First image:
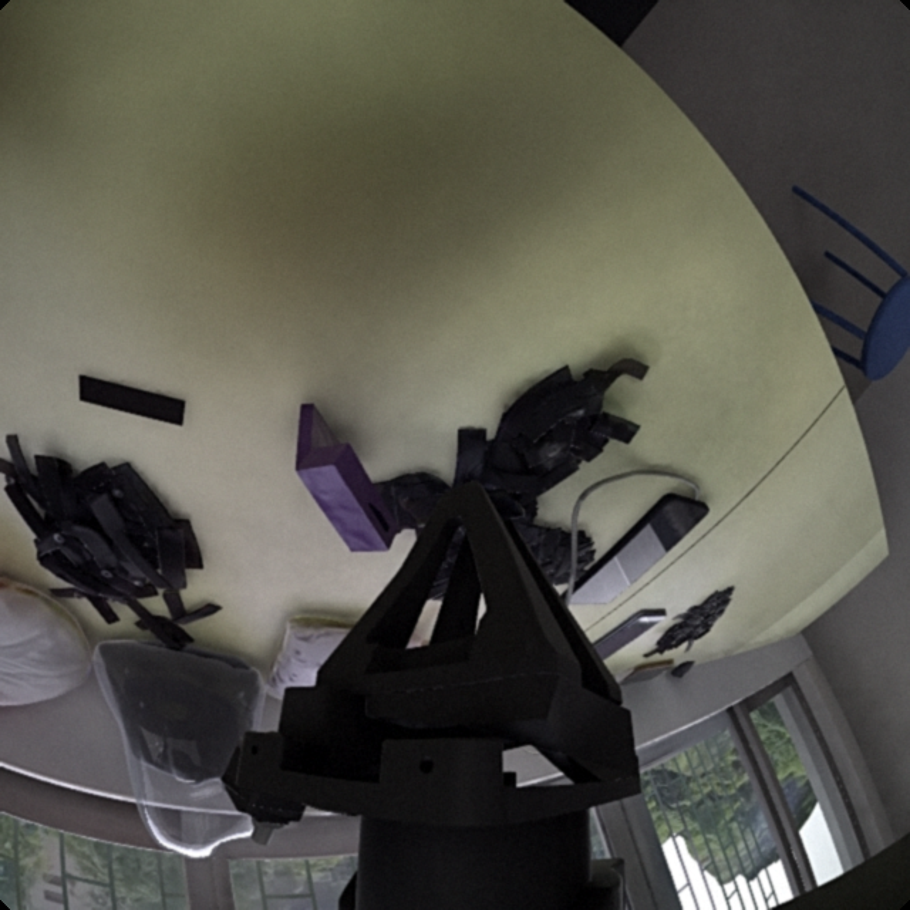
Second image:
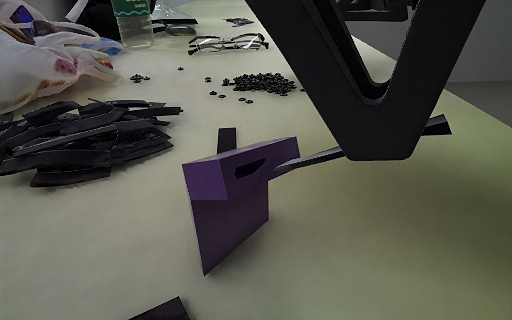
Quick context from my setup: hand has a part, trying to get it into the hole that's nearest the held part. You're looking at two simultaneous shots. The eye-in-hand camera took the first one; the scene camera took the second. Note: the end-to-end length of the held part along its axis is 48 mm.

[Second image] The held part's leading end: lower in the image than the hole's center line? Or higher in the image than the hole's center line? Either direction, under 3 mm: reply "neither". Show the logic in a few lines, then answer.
Leading end at (281, 166), hole at (251, 168)
Gap along the axis ≈ 13.5 mm
Pushed straight in, it lands at (251, 169)
Its miss has a component of 1.4 px down in the image
Scale that way ≈ 2.81 px/mm
Offset = 1.4 / 2.81 = 0.5 mm
Answer: neither
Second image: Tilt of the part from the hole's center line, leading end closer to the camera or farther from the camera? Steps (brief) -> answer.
Leading end at (281, 166)
30 mm back along its center line: (373, 141)
If it were straight, that would be at (373, 158)
The difference has a component of 3.8 px farther from the camera
At about 1.39 px/mm, that's 3.8 / 1.39 = 2.7 mm
Its back end leans asin(2.7 / 30) = 5° that way, so its leading end points closer to the camera
Answer: closer
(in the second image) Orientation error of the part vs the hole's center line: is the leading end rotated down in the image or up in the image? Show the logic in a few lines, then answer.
Leading end at (281, 166)
30 mm back along its center line: (373, 141)
If it were straight, that would be at (373, 158)
The difference has a component of 17.1 px up in the image
At about 3.76 px/mm, that's 17.1 / 3.76 = 4.5 mm
Its back end leans asin(4.5 / 30) = 9° that way, so its leading end points down in the image
Answer: down
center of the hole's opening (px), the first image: (379, 515)
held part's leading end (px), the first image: (408, 513)
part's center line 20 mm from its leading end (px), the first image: (449, 510)
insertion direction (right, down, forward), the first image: [-0.91, 0.13, 0.39]
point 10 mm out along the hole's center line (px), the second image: (273, 166)
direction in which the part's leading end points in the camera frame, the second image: [-0.78, 0.24, 0.58]
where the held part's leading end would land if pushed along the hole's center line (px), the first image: (379, 515)
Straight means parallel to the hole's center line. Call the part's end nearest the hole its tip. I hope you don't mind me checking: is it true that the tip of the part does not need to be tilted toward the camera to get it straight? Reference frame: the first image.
No
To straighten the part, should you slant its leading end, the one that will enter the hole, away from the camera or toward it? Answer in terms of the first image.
toward
